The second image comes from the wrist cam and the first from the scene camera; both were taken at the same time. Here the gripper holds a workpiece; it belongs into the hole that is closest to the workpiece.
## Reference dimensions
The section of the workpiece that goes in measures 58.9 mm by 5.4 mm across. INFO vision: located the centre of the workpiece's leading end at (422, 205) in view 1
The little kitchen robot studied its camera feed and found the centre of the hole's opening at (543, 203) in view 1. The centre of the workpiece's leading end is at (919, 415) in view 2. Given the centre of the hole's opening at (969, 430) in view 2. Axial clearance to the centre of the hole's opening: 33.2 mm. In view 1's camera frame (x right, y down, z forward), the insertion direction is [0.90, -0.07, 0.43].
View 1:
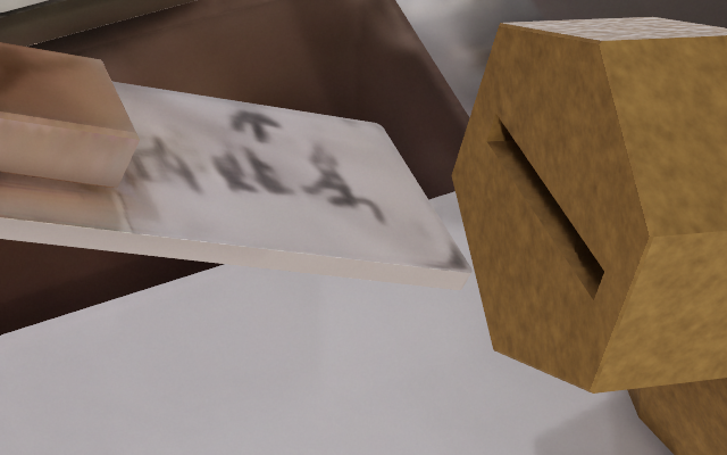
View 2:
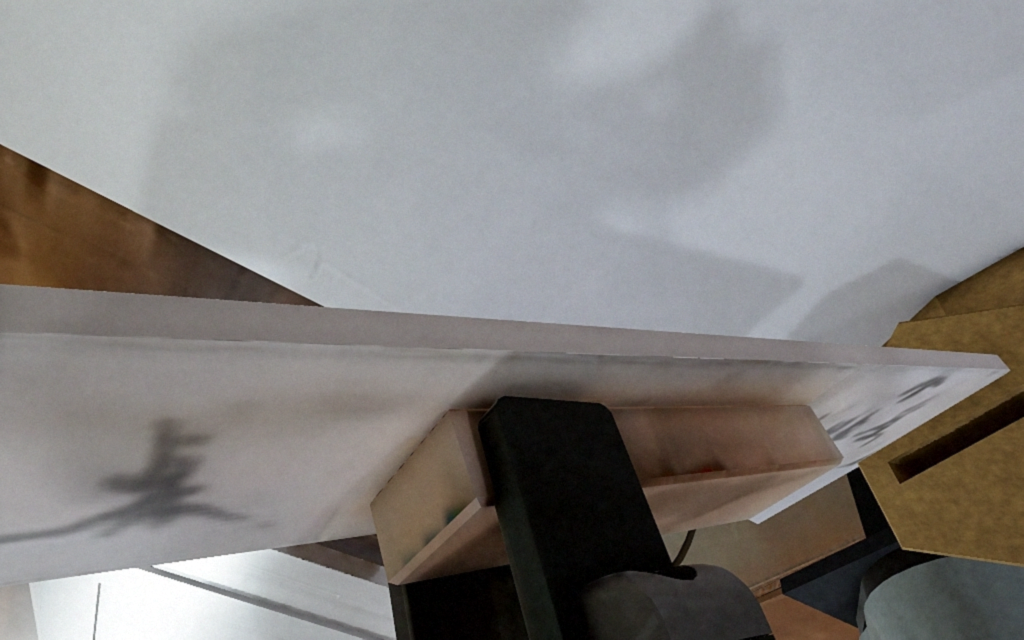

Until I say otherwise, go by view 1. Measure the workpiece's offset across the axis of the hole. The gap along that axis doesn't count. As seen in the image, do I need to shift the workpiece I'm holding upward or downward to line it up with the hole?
downward
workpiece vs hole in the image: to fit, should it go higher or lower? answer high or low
low
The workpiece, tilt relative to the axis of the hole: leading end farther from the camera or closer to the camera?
Farther
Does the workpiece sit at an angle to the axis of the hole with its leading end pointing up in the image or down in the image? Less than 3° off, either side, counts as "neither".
Down
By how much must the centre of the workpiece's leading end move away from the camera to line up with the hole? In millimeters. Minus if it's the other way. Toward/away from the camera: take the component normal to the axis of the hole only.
-0.5
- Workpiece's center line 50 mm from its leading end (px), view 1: (244, 179)
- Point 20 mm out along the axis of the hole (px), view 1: (472, 209)
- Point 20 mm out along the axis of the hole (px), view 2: (936, 421)
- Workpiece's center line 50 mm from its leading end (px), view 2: (840, 419)
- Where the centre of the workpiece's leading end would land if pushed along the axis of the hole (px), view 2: (976, 430)
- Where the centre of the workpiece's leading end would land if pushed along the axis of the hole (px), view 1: (541, 196)
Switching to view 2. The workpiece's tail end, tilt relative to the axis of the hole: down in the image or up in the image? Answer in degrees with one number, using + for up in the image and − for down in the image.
-8
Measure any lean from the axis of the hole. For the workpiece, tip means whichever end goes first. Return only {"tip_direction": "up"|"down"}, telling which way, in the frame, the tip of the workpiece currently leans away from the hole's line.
{"tip_direction": "up"}
